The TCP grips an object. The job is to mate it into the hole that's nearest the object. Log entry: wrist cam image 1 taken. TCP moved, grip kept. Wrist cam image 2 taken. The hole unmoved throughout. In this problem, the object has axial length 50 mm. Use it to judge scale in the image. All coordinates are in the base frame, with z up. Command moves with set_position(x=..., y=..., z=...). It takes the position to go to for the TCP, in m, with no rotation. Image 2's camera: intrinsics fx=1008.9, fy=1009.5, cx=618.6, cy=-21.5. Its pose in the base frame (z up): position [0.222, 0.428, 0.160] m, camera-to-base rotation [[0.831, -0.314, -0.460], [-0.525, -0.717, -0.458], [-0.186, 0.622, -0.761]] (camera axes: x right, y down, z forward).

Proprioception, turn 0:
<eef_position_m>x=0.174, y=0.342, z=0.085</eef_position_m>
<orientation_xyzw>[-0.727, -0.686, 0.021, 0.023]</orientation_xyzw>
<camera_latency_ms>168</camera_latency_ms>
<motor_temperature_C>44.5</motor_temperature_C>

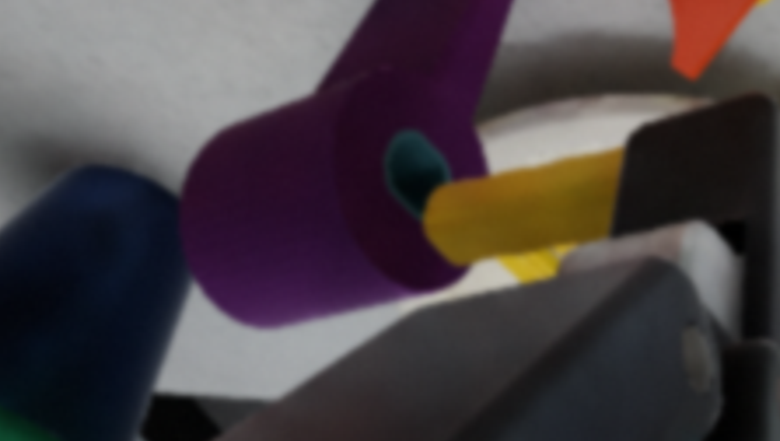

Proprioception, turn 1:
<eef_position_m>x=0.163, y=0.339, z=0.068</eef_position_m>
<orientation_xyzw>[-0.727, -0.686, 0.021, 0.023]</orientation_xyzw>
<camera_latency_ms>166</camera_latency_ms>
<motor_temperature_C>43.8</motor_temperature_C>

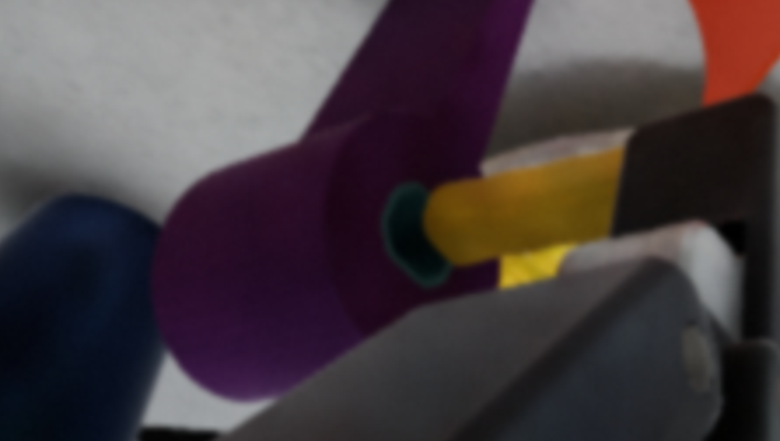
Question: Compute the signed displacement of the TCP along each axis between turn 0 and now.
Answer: x=-0.011, y=-0.003, z=-0.017

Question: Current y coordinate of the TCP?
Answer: 0.339 m

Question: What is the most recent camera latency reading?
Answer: 166 ms

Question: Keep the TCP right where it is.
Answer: set_position(x=0.163, y=0.339, z=0.068)
